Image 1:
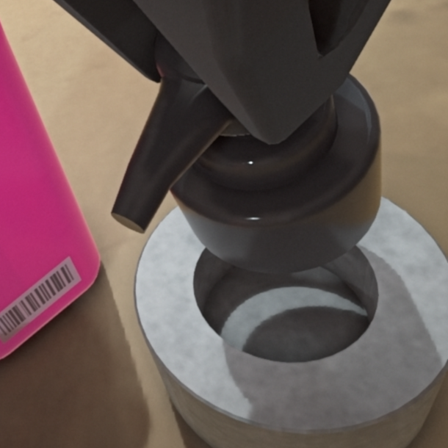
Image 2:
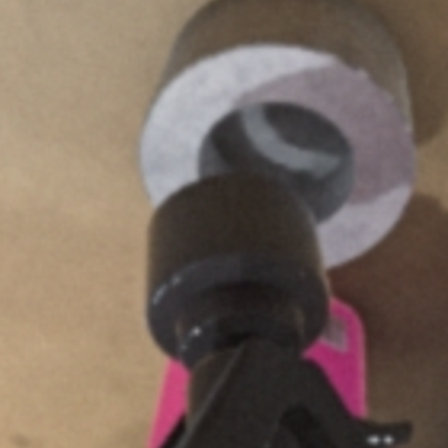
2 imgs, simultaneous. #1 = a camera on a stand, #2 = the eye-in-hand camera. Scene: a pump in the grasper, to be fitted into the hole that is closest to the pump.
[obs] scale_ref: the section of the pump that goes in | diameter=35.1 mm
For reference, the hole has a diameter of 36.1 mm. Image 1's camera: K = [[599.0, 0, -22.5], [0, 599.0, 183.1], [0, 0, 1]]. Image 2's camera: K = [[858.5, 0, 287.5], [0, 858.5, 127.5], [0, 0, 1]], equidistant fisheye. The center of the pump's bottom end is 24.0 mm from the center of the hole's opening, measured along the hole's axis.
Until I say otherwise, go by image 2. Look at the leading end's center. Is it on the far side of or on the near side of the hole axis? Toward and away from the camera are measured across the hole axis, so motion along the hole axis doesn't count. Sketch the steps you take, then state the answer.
Image 2: leading end at (231, 240), hole at (275, 170)
Image 1: leading end at (274, 190), hole at (279, 283)
Let g be the gap along the axis, d the offset away from image 2's camera, and s the offset to the right in image 2
s ≈ -7.3 mm
In image 2 it looks 15.2 mm out along the axis: 0.57 g + 0.82 d + 0.03 s = 15.2
In image 1 it looks -0.1 mm across the axis (right is positive): -0.96 d - 0.27 s = -0.1
Solving: g = 23.9 mm, d = 2.2 mm
Answer: far side
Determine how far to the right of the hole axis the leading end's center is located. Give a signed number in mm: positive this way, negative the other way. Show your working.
Leading end at (231, 240), hole at (275, 170)
Gap along the axis ≈ 24.0 mm
Pushed straight in, it lands at (242, 173)
Its miss has a component of 32.3 px left
Scale that way ≈ 4.4 px/mm
Offset = 32.3 / 4.4 = 7.3 mm
Answer: -7.3
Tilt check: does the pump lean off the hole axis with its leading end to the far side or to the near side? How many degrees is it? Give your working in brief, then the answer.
If it were straight, the pump would be seen about 40° from end-on
It's seen about 44° from end-on
Its rear end leans 44 - 40 = 4° to the far side, so its leading end points to the near side
Answer: near side, 4°
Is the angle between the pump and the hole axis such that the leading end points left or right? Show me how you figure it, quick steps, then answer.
Leading end at (231, 240)
20 mm back along its center line: (238, 312)
If it were straight, that would be at (220, 307)
The difference has a component of 18.5 px right
At about 5.33 px/mm, that's 18.5 / 5.33 = 3.5 mm
Its rear end leans asin(3.5 / 20) = 10° that way, so its leading end points left
Answer: left
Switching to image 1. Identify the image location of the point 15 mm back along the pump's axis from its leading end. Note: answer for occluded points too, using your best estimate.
(263, 151)
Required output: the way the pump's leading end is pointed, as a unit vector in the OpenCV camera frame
[0.50, 0.47, 0.73]
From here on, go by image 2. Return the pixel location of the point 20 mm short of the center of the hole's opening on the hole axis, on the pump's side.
(269, 225)
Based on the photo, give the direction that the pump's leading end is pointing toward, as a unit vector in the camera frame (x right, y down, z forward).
[-0.11, -0.59, 0.80]
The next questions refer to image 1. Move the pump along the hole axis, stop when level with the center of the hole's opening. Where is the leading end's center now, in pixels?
(278, 253)
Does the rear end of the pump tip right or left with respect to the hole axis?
left
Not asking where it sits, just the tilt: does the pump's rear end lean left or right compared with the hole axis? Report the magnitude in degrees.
left, 6°
